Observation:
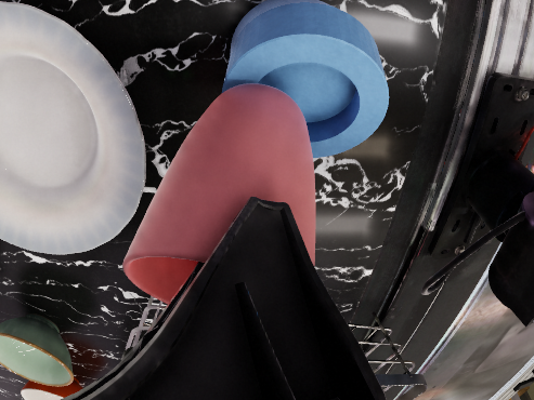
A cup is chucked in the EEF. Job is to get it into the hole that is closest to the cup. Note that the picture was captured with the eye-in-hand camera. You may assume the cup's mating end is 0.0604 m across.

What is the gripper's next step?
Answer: Tilt the cup's rear end 4.5° right, pivoting on its leading end. Shift the cup 26 mm right and 8 mm closer to the camera. Then slide it straight in.
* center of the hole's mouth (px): [305, 106]
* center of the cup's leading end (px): [258, 116]
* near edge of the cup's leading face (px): [258, 82]
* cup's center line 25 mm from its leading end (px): [250, 149]
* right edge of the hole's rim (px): [359, 109]
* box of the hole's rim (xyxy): [250, 62, 359, 142]
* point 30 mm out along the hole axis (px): [305, 147]
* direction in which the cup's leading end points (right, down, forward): [0.18, -0.70, 0.69]
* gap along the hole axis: 2 mm
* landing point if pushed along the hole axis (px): [259, 114]
